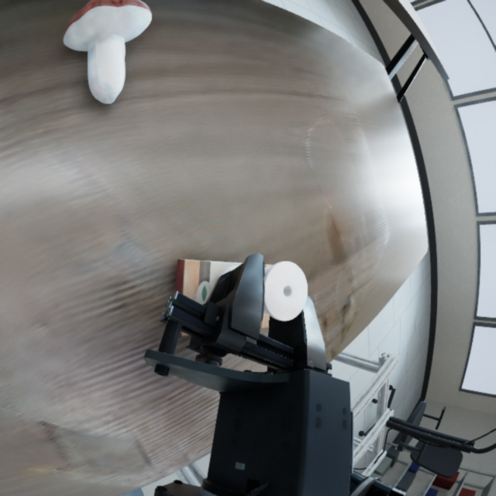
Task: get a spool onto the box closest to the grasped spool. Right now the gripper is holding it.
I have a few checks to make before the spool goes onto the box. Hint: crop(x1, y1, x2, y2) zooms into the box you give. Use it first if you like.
crop(130, 210, 320, 400)
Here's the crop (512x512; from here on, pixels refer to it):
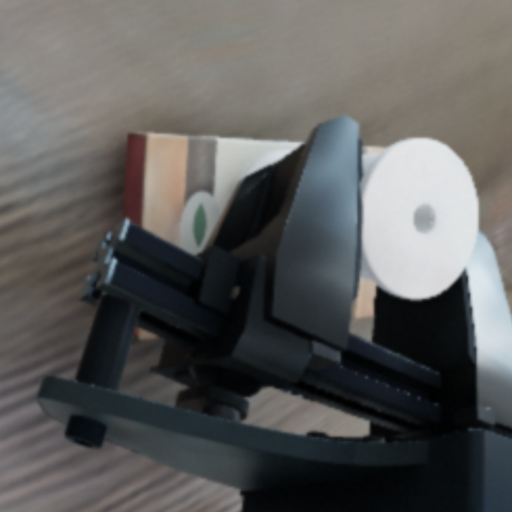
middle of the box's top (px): [281, 237]
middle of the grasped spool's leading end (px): [285, 211]
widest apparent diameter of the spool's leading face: 123 px
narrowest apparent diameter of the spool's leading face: 106 px
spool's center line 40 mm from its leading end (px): [393, 217]
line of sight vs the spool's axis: 31°
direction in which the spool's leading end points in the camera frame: [-0.56, 0.10, 0.82]
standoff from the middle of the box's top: 5 mm
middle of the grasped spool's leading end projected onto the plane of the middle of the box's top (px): [276, 209]
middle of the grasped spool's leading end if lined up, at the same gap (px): [291, 240]

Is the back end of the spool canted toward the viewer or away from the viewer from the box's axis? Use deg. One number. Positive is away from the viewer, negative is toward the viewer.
-2

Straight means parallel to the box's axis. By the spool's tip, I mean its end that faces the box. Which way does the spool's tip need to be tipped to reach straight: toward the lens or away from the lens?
Toward the lens, by 2°.

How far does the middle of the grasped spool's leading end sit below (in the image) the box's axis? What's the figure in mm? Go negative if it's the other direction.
-7

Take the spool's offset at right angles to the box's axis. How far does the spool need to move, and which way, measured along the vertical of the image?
7 mm toward the bottom

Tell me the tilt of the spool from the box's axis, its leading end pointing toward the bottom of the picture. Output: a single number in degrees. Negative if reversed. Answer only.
5

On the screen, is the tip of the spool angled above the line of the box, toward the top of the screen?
No

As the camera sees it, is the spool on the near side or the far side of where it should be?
the near side

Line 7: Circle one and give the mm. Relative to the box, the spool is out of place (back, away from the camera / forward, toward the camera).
Forward, toward the camera, 4 mm
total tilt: 6°
